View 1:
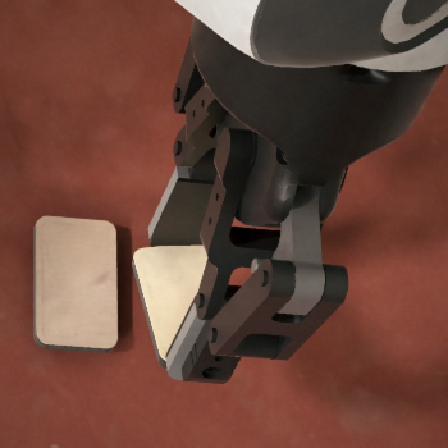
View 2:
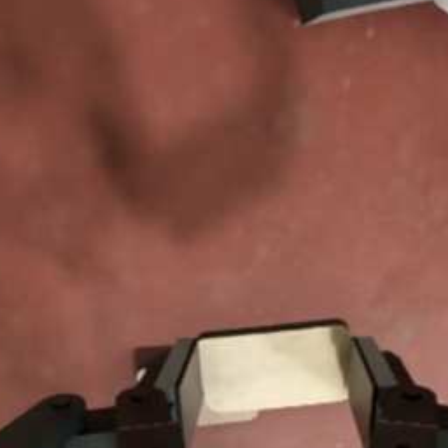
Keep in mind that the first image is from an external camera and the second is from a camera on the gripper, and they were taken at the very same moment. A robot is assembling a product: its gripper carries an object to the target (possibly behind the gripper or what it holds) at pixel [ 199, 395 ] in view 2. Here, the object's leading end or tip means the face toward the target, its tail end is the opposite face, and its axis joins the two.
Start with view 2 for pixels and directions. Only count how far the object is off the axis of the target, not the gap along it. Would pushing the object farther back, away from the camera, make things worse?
No

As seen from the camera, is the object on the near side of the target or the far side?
near

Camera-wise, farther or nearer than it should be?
Nearer

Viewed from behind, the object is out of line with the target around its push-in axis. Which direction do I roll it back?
Clockwise

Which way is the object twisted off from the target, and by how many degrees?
Counterclockwise, 8.8°

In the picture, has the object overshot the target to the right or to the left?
It has overshot to the right.

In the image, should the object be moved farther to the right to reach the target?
No

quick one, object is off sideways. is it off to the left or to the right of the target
to the right

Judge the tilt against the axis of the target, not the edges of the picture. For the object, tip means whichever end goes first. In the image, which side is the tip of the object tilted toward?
Right

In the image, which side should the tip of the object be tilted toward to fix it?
Left

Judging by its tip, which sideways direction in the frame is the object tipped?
Right

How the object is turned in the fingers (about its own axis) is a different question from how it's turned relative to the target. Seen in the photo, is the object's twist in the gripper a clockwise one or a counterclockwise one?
It's a counterclockwise twist.

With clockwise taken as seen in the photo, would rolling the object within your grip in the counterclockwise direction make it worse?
Yes
